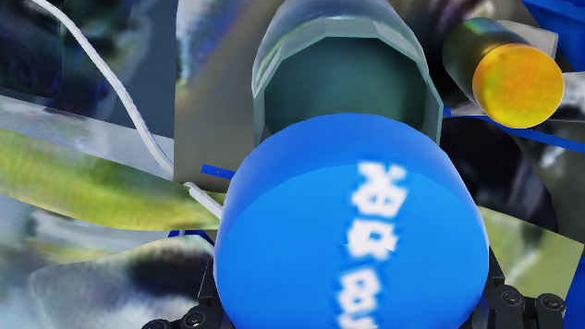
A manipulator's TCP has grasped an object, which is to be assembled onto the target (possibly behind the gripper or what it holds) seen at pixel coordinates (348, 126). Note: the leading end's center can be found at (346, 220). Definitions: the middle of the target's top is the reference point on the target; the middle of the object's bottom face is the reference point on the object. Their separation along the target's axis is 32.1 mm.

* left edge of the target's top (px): (252, 137)
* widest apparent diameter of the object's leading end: 241 px
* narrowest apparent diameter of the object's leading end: 196 px
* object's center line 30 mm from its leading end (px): (353, 289)
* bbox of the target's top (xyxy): [253, 31, 442, 209]
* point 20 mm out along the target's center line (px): (351, 148)
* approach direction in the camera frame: [-0.05, -0.36, 0.93]
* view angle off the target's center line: 21 degrees
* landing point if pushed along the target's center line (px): (341, 174)
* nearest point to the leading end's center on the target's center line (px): (354, 164)
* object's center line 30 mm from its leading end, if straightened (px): (351, 280)

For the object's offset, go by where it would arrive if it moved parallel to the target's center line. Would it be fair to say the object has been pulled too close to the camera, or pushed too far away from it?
pushed

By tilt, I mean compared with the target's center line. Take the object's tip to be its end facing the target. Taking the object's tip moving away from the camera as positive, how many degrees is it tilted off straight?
-6°
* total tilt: 6 degrees
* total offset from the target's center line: 18.7 mm
